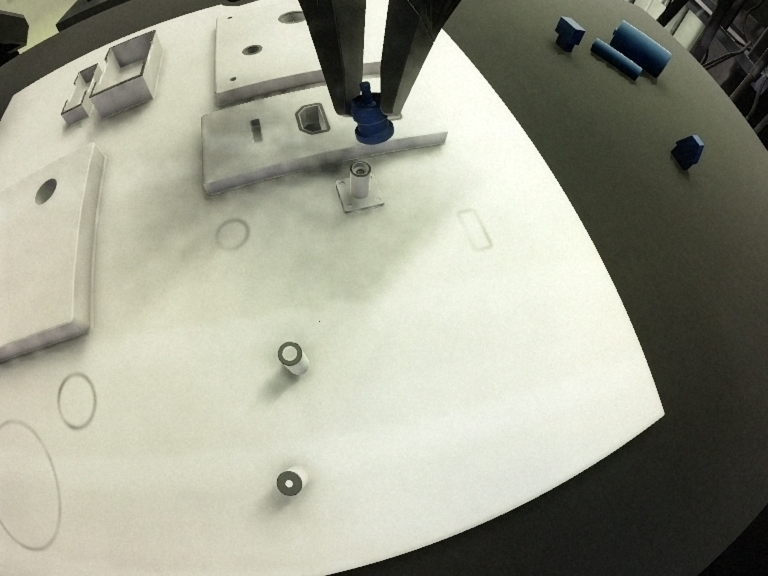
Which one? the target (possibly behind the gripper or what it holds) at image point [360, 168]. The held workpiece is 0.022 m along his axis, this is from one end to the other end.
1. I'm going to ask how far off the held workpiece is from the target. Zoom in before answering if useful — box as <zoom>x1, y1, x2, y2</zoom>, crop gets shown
<zoom>290, 30, 440, 180</zoom>
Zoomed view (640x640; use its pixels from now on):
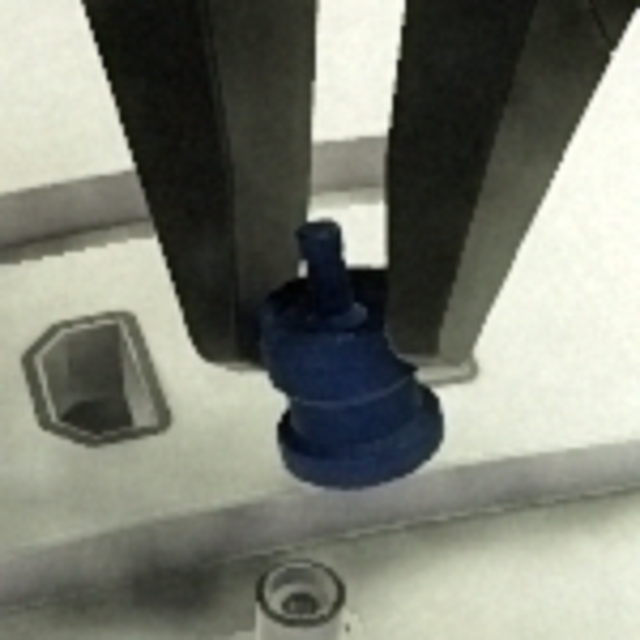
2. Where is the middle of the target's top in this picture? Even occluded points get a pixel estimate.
x=300, y=590
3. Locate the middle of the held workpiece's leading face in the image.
x=363, y=445
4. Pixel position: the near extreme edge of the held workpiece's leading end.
x=358, y=492
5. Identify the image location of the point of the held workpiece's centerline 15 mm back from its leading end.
x=332, y=298
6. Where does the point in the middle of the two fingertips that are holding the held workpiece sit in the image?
x=350, y=365
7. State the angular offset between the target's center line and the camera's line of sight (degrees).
40.7
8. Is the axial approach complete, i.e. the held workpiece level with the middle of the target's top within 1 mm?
no
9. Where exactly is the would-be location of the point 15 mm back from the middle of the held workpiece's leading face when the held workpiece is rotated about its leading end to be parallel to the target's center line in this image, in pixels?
x=374, y=314
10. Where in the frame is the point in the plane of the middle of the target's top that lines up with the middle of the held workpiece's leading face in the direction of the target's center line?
x=354, y=558
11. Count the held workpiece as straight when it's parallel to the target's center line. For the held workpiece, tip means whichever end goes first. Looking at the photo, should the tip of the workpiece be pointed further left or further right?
It should be pointed further left.
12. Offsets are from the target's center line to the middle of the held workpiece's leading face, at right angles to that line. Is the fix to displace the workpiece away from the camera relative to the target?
No
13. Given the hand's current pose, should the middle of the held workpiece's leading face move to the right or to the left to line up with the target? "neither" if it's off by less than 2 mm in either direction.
left
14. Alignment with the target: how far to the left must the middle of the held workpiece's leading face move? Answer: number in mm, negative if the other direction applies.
+4.8
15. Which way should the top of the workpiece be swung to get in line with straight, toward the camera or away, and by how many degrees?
Toward the camera, 10.2°
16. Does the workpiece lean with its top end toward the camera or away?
away
